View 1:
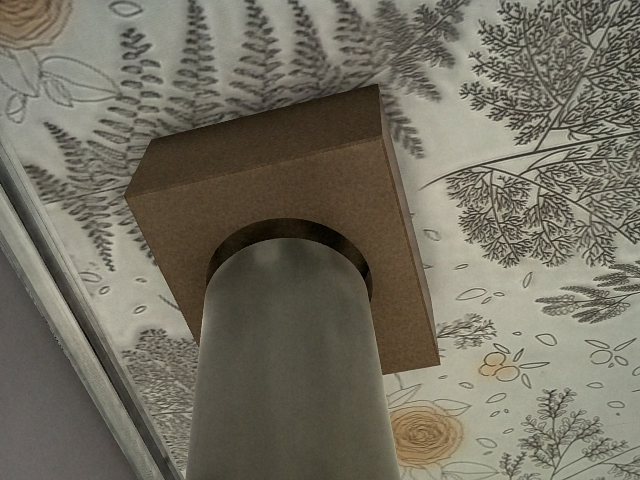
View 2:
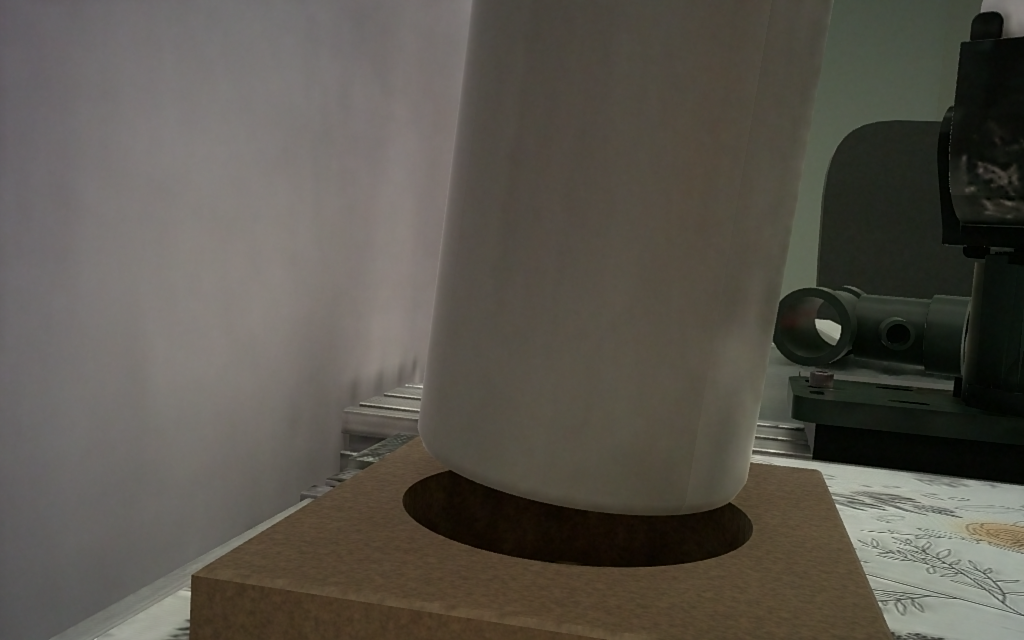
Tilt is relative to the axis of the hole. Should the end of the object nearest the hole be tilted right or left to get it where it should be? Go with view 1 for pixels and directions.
right
